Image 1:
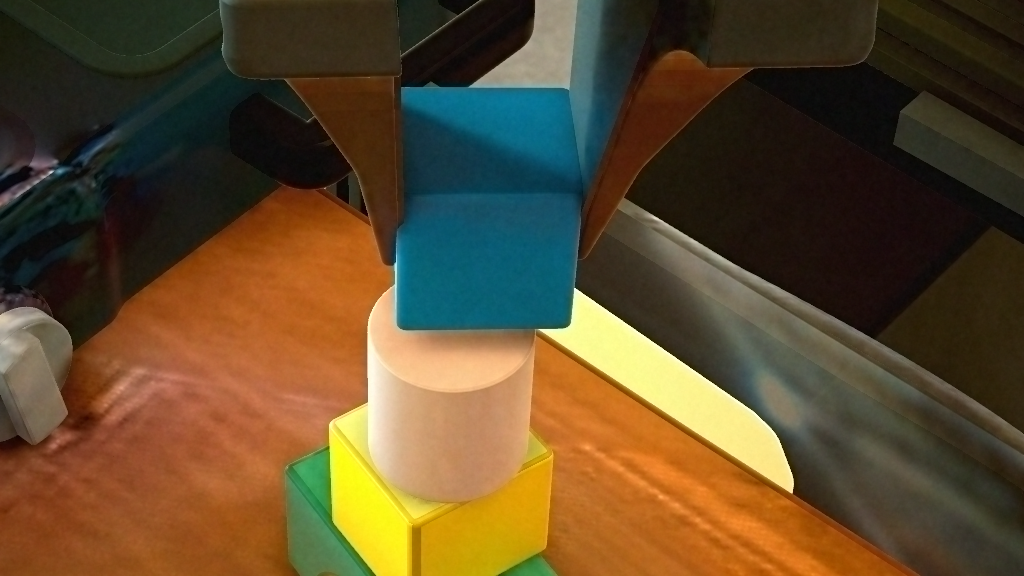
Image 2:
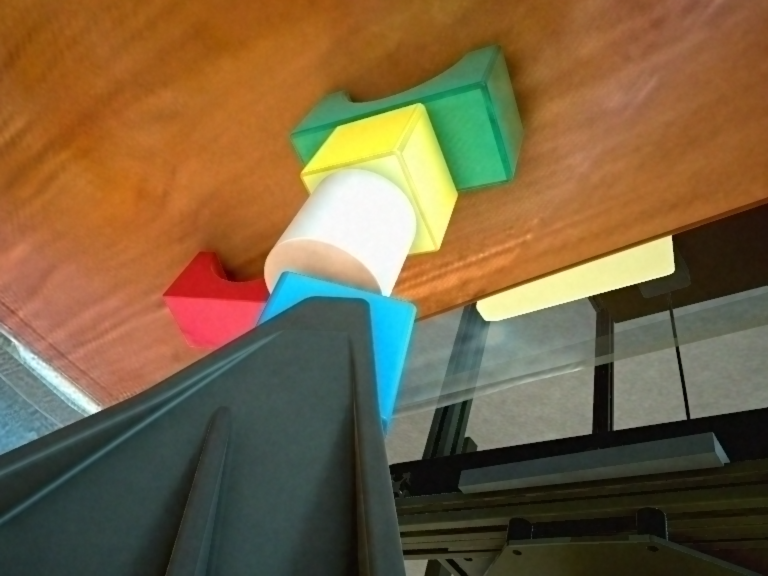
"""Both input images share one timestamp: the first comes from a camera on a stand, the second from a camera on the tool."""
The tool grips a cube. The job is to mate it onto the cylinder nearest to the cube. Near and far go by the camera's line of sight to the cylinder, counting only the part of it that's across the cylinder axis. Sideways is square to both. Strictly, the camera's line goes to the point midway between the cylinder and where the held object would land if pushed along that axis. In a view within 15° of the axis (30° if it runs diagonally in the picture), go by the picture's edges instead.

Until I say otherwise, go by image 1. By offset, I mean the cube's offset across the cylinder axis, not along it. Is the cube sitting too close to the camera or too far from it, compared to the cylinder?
Too far
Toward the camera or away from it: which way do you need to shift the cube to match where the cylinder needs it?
Toward
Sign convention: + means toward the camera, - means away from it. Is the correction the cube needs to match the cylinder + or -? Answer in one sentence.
The correction is +.
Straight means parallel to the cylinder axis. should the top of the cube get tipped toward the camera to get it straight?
yes
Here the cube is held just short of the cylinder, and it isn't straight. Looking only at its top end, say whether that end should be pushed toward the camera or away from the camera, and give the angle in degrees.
Toward the camera, 5°
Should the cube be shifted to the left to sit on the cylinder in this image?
Yes
